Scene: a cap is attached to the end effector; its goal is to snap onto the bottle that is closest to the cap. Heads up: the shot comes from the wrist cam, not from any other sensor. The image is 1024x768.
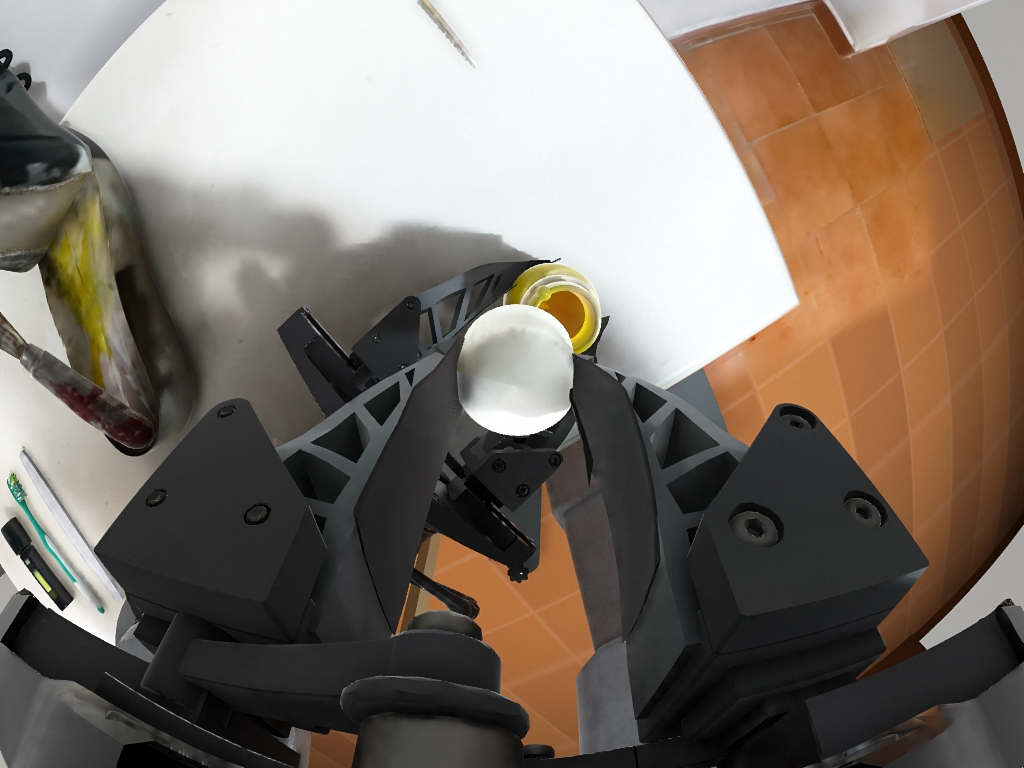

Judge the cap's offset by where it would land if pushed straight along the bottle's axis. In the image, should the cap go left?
No
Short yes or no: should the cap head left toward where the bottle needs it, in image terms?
No
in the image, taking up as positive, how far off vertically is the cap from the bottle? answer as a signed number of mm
-6.8 mm
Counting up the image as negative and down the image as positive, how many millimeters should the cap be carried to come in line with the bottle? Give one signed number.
-6.8 mm
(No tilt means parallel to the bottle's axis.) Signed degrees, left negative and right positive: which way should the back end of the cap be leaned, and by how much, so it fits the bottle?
+3°
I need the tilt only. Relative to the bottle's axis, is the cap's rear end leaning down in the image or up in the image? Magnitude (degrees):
Down, 14°
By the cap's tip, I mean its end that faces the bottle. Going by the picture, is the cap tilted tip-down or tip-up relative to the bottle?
tip-up
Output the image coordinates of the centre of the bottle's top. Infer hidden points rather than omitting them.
(564, 319)
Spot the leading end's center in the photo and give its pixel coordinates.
(516, 357)
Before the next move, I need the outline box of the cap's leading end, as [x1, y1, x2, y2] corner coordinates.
[461, 303, 572, 405]
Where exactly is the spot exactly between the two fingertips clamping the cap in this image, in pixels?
(516, 354)
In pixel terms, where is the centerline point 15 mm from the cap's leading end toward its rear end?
(516, 383)
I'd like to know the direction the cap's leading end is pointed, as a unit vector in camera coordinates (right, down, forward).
[0.02, -0.48, 0.87]
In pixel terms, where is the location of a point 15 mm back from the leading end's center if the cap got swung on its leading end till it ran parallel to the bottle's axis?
(519, 369)
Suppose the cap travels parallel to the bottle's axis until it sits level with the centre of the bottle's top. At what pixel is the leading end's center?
(512, 338)
